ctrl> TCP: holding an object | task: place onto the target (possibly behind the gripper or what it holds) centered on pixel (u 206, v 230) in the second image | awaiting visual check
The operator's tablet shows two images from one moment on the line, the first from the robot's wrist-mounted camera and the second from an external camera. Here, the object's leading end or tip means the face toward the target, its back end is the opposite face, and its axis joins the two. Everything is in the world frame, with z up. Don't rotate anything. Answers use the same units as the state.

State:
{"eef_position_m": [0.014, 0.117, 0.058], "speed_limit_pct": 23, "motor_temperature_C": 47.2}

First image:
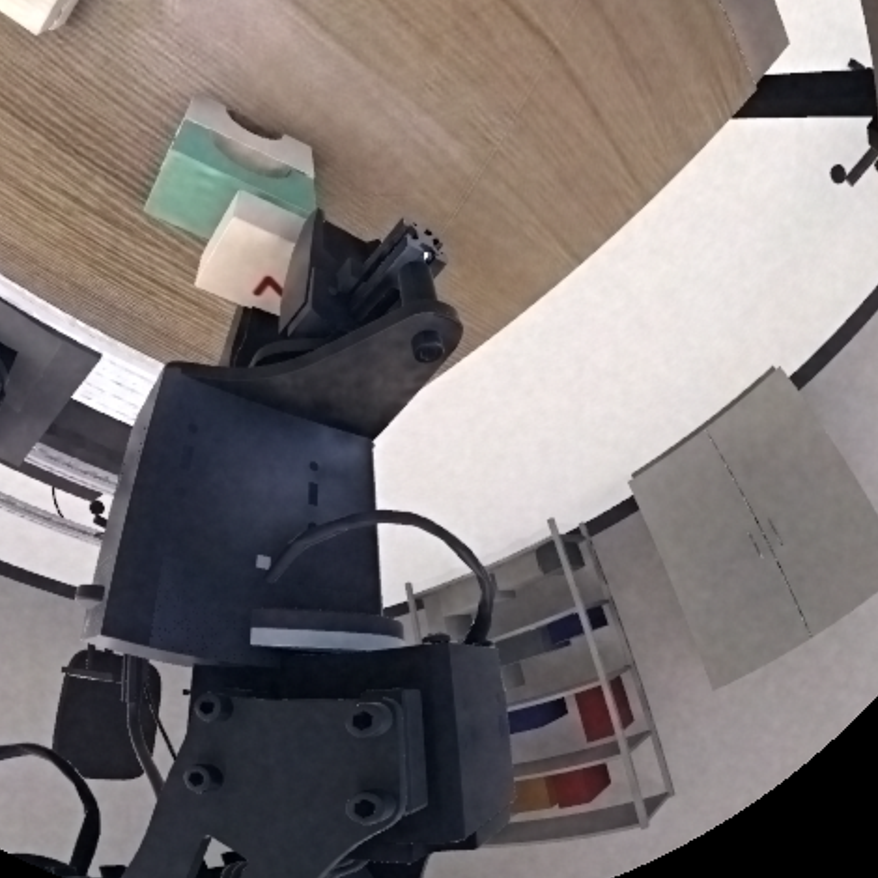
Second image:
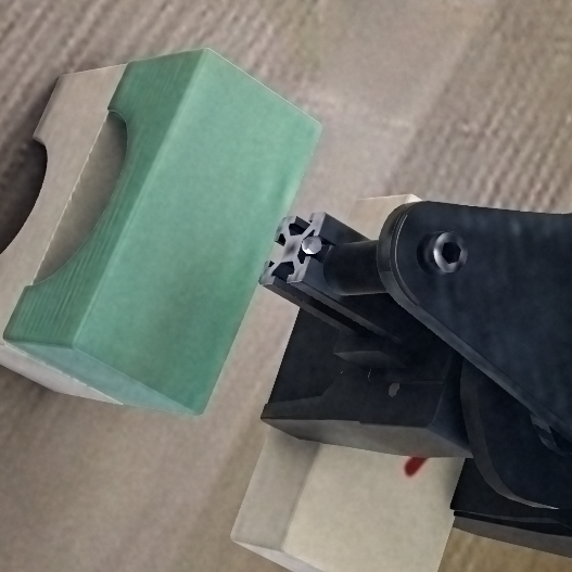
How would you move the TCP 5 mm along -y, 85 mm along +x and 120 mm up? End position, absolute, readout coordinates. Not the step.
[0.099, 0.112, 0.178]

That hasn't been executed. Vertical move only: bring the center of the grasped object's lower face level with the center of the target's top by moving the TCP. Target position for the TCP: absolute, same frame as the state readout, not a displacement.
[0.014, 0.117, 0.022]

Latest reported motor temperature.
47.2 C
